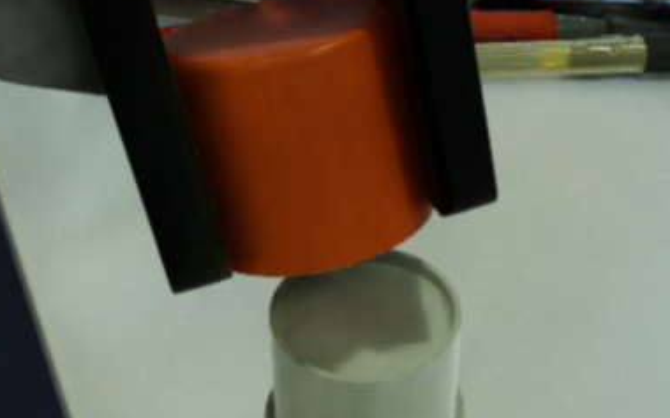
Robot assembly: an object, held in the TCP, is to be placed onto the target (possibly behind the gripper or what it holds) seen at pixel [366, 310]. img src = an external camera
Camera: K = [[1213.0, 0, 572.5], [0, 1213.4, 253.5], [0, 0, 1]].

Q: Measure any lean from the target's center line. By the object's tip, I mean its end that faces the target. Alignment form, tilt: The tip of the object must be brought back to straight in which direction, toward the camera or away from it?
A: The tip must be brought back 17.9° away from the camera.

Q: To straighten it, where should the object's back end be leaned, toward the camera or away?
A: It should be leaned toward the camera.

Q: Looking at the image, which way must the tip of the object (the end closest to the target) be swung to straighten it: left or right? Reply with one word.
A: left

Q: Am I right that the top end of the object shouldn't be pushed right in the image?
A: No

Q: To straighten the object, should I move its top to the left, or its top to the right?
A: Top to the right

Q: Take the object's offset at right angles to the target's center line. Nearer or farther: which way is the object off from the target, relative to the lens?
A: Farther

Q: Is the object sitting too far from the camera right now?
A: Yes

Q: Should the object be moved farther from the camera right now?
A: No

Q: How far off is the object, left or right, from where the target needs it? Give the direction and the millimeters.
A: 5 mm left

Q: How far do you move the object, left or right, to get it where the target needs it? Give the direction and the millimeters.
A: 5 mm right

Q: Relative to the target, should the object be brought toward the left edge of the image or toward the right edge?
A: It should be brought toward the right edge.
